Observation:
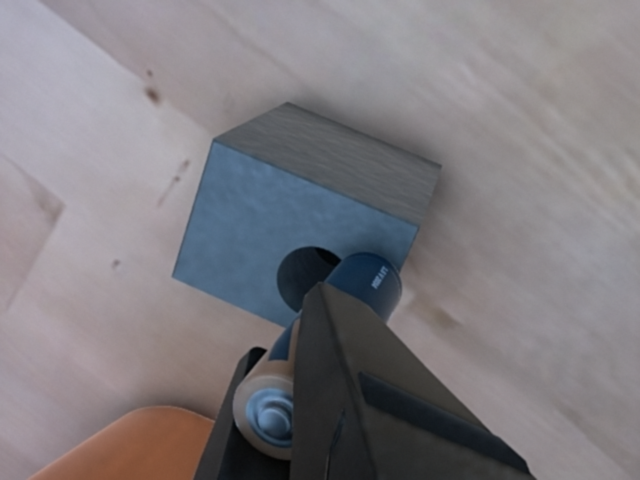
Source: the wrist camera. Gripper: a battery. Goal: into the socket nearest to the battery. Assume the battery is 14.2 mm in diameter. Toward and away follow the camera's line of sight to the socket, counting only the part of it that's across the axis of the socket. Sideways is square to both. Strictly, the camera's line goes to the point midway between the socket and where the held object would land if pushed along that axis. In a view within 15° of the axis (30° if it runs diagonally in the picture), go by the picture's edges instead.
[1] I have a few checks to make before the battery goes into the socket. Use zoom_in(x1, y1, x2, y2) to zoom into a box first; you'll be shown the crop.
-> zoom_in(150, 80, 500, 430)
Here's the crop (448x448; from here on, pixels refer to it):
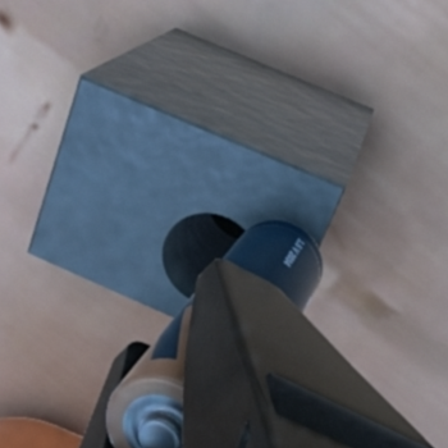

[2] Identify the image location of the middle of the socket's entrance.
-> (209, 260)

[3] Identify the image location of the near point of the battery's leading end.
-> (300, 225)

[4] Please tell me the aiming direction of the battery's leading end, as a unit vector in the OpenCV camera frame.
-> [0.32, -0.33, 0.89]

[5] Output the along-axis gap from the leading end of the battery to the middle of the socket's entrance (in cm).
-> 0.1 cm

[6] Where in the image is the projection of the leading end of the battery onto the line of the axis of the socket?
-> (207, 263)

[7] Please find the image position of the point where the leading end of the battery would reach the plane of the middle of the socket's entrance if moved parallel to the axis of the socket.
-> (281, 257)

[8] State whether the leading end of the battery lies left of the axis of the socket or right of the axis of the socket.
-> right

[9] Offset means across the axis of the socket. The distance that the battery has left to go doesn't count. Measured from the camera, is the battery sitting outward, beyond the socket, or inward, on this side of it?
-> Inward

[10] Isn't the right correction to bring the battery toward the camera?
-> No

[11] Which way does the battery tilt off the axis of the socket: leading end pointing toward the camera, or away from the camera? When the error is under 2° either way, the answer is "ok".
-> toward

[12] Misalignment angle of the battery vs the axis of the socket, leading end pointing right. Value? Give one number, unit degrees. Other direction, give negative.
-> 4

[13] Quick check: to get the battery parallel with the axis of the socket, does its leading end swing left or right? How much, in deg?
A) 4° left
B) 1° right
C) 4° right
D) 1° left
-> A
